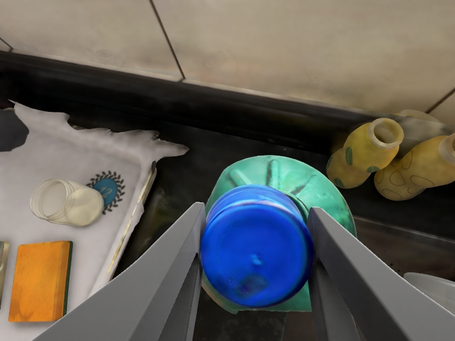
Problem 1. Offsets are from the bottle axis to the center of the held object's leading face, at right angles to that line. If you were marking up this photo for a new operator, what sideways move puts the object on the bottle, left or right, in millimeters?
Right, 8.8 mm
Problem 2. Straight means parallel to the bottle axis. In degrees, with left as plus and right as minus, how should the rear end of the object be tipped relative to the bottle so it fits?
+2°
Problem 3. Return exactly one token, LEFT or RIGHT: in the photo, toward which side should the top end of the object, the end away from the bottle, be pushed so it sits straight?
LEFT
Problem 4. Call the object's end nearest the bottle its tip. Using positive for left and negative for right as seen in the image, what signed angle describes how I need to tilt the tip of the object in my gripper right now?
-2°
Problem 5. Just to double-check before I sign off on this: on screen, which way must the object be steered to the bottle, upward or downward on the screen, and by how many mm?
Upward, 3.1 mm
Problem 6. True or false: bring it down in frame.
False
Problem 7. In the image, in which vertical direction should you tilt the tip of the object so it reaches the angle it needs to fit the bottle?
Down
